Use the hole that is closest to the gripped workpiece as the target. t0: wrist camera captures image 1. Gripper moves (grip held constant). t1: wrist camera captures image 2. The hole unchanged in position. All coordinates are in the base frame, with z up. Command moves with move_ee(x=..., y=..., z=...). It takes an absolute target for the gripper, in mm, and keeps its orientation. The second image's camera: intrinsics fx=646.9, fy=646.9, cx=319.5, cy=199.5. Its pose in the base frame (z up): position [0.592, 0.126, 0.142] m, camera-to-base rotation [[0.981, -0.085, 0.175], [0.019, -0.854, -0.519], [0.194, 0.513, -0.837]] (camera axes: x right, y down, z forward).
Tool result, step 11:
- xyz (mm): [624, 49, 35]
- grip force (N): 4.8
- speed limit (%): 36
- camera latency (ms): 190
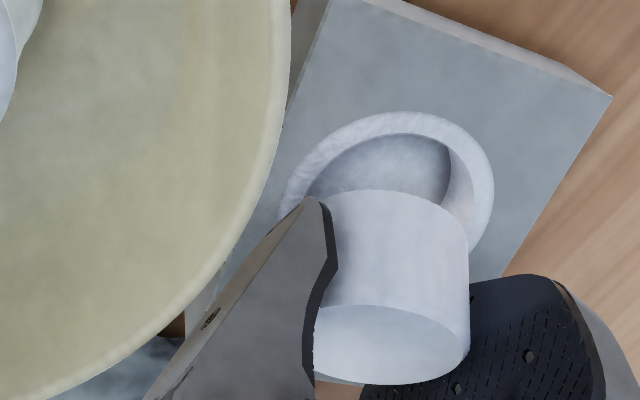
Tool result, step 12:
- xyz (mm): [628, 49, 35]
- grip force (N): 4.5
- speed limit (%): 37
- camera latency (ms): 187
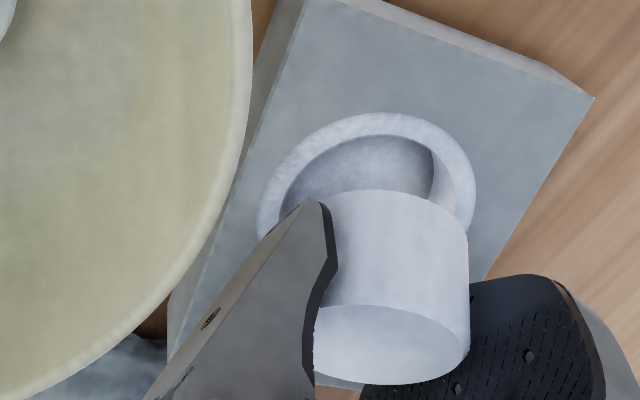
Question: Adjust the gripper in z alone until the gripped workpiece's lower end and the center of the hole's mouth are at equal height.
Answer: move_ee(x=628, y=49, z=26)

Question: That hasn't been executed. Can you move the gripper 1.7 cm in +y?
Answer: move_ee(x=628, y=66, z=35)

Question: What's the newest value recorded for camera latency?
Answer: 187 ms
